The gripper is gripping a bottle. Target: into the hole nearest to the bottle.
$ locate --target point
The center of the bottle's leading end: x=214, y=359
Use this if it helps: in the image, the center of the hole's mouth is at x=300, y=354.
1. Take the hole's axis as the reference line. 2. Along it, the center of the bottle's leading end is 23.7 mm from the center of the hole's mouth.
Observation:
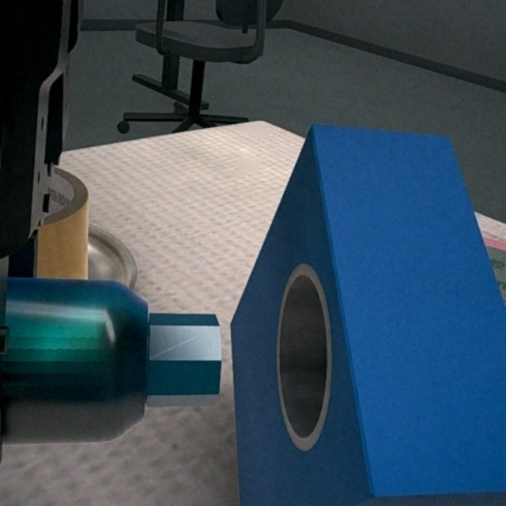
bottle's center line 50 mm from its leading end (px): x=10, y=359
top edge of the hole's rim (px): x=299, y=275
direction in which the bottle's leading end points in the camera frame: [0.98, 0.04, 0.21]
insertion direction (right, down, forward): [0.98, 0.05, 0.21]
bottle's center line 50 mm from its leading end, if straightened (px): x=10, y=357
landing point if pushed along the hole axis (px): x=302, y=360
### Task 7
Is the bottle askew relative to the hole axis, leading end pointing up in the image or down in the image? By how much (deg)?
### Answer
0°
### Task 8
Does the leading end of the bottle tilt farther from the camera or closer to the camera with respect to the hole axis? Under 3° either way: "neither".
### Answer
neither
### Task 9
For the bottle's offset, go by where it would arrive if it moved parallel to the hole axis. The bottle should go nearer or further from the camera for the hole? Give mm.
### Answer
Further, 1.9 mm.
